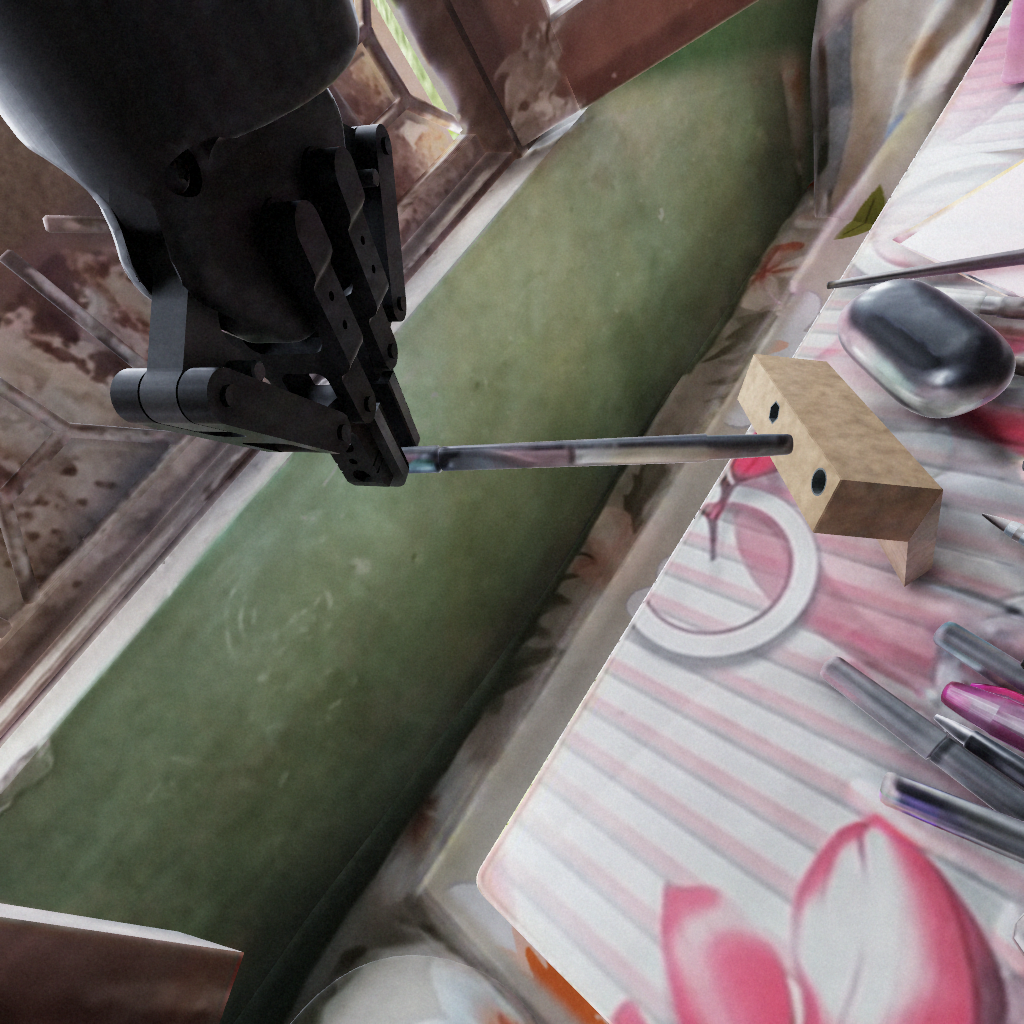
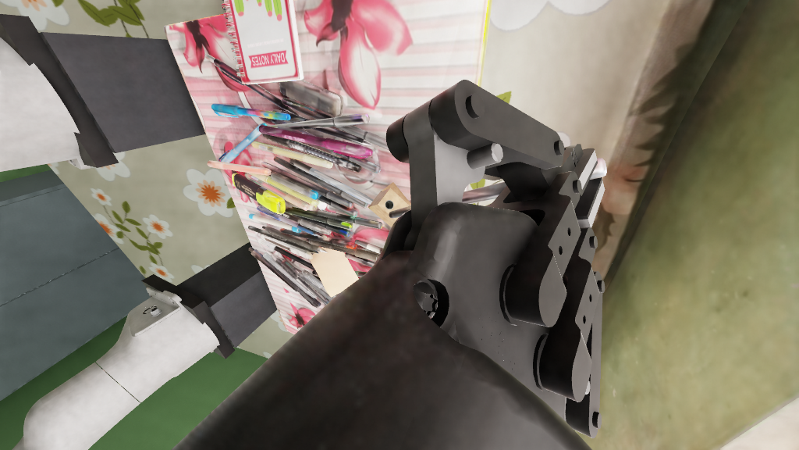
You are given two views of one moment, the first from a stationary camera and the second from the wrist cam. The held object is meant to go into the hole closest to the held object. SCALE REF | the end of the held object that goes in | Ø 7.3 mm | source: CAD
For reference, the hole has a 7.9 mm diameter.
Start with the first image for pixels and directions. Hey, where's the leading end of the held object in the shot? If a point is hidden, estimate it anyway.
[792, 444]
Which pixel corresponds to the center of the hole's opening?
[818, 481]
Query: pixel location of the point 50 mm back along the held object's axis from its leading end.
[631, 450]
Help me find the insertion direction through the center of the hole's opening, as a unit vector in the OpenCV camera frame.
[0.99, 0.09, 0.04]
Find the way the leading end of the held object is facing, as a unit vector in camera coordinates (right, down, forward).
[0.95, -0.01, -0.30]
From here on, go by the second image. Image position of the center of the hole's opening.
[389, 204]
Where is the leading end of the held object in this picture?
[390, 215]
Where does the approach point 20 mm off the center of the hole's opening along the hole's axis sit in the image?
[397, 202]
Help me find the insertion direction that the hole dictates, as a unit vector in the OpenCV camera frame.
[-0.40, 0.02, 0.92]
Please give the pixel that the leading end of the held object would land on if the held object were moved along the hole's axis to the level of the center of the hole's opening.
[386, 215]
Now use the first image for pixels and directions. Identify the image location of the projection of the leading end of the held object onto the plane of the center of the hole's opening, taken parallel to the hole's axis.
[827, 447]
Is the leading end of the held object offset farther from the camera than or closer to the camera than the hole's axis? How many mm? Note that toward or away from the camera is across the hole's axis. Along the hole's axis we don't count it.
closer, 1.6 mm
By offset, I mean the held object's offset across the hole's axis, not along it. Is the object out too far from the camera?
No
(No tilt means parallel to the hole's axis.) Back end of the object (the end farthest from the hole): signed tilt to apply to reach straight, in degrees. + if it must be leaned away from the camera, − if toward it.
-19°
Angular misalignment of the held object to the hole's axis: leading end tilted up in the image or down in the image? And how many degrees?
up, 8 deg
